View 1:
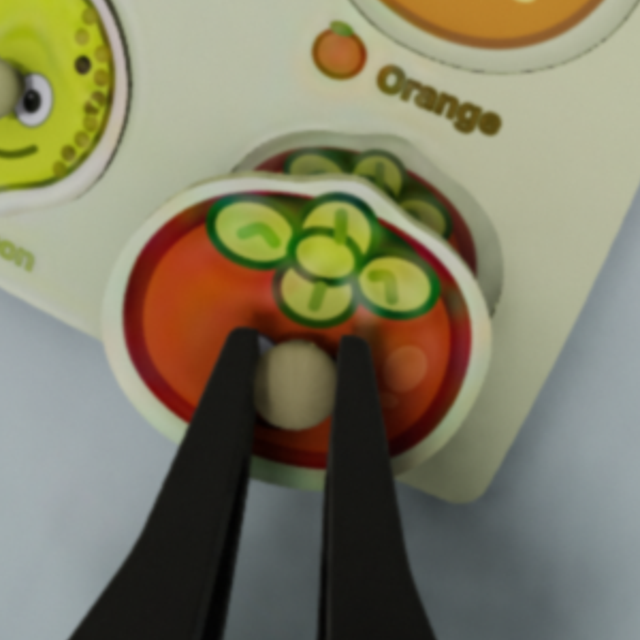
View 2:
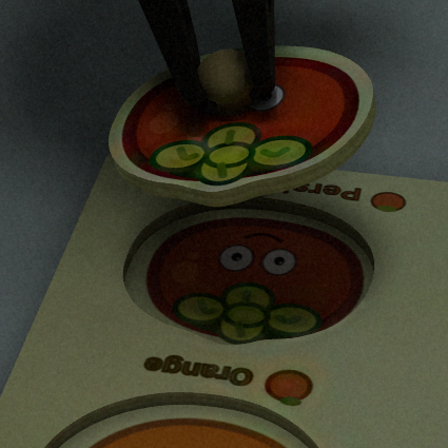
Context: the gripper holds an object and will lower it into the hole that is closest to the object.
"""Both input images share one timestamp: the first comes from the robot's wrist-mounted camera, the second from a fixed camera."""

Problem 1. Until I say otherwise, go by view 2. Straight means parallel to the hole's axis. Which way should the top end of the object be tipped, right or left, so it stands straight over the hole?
It should be tipped right.
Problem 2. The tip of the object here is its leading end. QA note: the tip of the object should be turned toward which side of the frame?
Left
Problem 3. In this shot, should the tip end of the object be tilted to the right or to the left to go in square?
It should be tilted to the left.
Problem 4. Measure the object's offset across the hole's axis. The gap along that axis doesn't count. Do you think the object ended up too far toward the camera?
Yes
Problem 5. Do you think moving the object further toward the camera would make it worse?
Yes
